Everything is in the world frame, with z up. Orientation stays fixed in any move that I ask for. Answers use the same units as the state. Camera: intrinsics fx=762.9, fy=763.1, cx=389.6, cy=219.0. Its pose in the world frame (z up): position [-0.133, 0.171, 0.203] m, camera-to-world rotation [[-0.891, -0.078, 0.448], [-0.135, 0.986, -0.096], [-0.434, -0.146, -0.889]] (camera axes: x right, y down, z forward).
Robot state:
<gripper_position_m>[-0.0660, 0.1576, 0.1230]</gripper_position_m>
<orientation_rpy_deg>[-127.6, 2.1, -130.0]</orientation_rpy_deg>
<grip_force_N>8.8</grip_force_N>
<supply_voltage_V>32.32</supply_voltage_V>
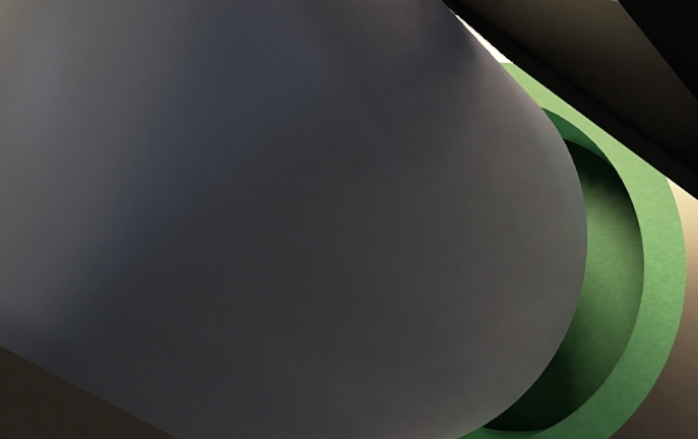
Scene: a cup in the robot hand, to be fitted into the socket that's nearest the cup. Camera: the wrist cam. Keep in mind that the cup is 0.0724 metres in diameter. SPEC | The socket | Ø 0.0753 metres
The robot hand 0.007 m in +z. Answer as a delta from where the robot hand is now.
[0.0000, 0.0000, 0.0070]
